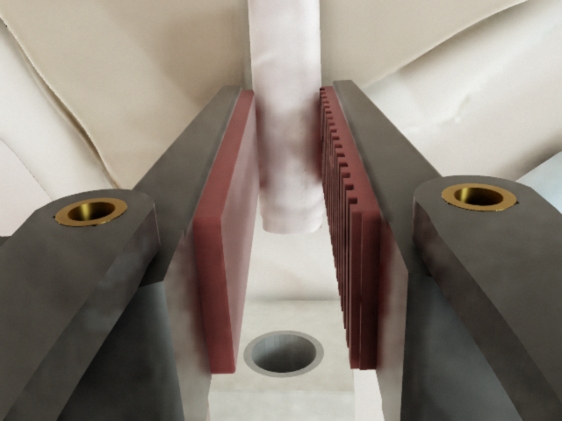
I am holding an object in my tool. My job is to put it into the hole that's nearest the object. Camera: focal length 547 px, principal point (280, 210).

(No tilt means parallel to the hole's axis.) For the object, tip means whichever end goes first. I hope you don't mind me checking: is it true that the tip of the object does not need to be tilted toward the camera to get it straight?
Yes
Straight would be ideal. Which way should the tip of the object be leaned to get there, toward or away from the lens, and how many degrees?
Away from the lens, 6°
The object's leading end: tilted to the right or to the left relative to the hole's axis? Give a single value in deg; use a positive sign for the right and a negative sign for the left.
0
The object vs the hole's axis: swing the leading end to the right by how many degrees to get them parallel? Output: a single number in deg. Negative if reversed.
0
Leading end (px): (292, 227)
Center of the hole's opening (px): (283, 352)
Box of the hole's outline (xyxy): [250, 334, 316, 372]
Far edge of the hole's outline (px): (283, 334)
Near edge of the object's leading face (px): (293, 235)
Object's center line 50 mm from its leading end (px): (283, 2)
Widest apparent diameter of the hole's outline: 66 px
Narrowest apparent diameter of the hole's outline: 38 px
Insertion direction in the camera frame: [0.04, 0.94, 0.34]
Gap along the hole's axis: 34.7 mm
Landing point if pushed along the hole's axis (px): (296, 352)
